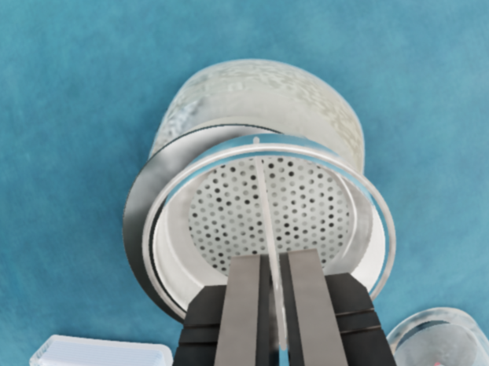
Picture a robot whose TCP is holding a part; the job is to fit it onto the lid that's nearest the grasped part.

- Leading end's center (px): (268, 225)
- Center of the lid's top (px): (235, 244)
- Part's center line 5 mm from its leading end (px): (268, 238)
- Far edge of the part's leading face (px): (251, 295)
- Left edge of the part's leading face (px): (171, 211)
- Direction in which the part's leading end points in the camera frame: [0.05, -0.44, 0.90]
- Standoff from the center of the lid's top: 0.0127 m
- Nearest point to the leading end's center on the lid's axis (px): (230, 266)
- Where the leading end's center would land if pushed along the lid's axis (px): (270, 207)
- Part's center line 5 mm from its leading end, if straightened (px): (268, 234)

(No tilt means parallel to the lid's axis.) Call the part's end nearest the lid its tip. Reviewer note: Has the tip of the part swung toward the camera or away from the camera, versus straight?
The tip has swung 12° toward the camera.

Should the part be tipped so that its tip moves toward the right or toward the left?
Its tip should move toward the right.

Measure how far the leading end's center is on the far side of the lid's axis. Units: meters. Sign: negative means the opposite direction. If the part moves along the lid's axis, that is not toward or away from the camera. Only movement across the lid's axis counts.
-0.0120

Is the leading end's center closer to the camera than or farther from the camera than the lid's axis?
Closer
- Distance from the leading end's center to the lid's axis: 0.0138 m
